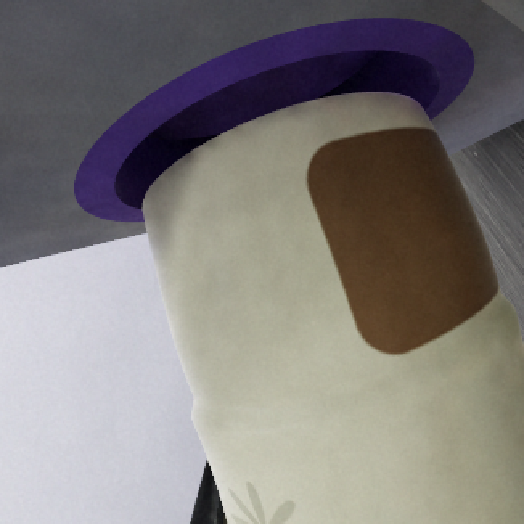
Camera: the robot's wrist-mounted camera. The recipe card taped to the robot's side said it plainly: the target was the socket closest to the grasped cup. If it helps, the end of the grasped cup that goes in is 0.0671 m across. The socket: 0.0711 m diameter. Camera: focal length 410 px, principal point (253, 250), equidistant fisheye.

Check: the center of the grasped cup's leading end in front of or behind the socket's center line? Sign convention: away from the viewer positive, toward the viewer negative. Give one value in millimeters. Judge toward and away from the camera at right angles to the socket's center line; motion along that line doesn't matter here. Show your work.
Leading end at (285, 158), socket at (283, 149)
Gap along the axis ≈ 1.0 mm
Pushed straight in, it lands at (283, 154)
Its miss has a component of 5.7 px away from the viewer
Scale that way ≈ 1.32 px/mm
Offset = 5.7 / 1.32 = 4.3 mm
=> 4.3
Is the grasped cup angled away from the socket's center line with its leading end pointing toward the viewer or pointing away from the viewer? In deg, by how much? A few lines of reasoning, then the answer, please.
If it were straight, the grasped cup would be seen about 74° from end-on
It's seen about 74° from end-on
Its rear end leans 74 - 74 = 0°
=> 0°
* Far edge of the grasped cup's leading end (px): (295, 186)
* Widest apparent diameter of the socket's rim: 344 px
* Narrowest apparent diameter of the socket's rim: 114 px
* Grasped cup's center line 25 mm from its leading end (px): (322, 267)
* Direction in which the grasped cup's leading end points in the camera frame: [-0.31, -0.95, 0.09]
